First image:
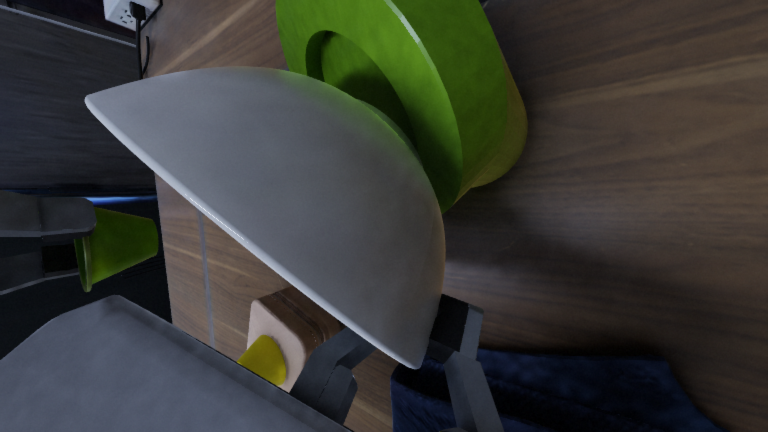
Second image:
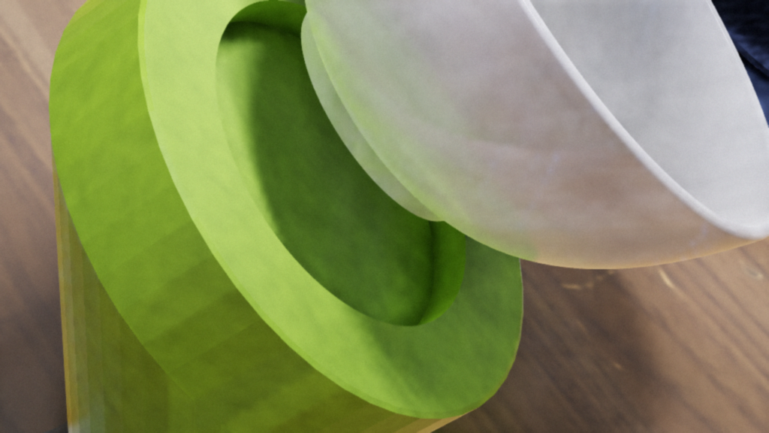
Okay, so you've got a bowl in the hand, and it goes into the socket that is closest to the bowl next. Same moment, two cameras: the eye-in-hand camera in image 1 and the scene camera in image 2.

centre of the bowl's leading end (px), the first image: (375, 151)
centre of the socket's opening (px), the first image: (358, 123)
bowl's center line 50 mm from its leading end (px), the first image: (305, 225)
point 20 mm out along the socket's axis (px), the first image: (328, 144)
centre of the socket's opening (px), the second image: (346, 159)
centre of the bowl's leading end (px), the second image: (381, 113)
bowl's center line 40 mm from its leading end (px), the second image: (518, 22)
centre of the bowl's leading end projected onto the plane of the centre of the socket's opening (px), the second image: (366, 122)
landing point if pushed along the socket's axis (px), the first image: (382, 146)
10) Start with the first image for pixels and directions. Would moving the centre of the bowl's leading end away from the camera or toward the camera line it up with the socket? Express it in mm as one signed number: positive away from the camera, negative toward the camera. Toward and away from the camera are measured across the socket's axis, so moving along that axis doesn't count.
7.9
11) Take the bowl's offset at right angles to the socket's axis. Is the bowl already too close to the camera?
Yes
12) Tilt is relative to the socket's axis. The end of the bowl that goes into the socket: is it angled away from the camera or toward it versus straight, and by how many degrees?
Away from the camera, 3°
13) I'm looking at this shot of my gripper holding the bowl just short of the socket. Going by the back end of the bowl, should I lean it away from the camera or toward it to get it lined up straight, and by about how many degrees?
Away from the camera, 3°
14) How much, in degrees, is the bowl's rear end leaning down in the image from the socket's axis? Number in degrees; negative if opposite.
8
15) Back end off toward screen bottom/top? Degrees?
Toward screen bottom, 8°
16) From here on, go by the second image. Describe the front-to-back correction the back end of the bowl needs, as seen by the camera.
Leaning toward the camera
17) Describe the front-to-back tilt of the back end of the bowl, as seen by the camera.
Leaning away from the camera
